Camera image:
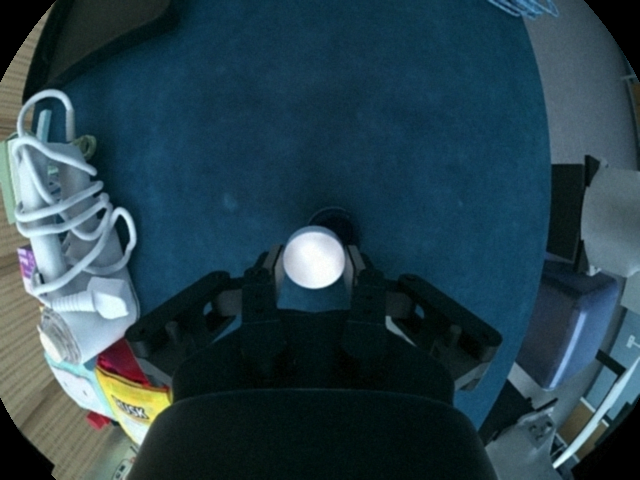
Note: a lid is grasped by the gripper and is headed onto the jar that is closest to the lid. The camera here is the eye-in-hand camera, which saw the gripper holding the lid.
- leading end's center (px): (314, 254)
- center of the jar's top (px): (335, 240)
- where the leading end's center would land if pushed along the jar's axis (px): (314, 252)
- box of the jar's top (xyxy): [309, 214, 361, 265]
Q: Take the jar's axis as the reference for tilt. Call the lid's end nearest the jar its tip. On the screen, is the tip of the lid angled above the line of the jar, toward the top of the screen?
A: Yes
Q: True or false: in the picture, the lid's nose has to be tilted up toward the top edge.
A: False
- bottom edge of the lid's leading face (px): (314, 280)
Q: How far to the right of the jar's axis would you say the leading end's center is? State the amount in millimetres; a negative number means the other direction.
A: -14.5
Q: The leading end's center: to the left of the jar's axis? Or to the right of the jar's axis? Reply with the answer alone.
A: left
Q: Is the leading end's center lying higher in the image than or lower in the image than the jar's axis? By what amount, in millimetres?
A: lower, 8.8 mm
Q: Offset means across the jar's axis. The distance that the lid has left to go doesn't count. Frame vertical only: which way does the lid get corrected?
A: Toward the top
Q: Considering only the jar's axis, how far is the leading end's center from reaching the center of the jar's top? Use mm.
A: Can't tell exactly from nearly end-on: probably 0 to 18 mm. A side view would help.
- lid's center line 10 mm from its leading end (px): (314, 260)
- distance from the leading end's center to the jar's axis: 17.0 mm
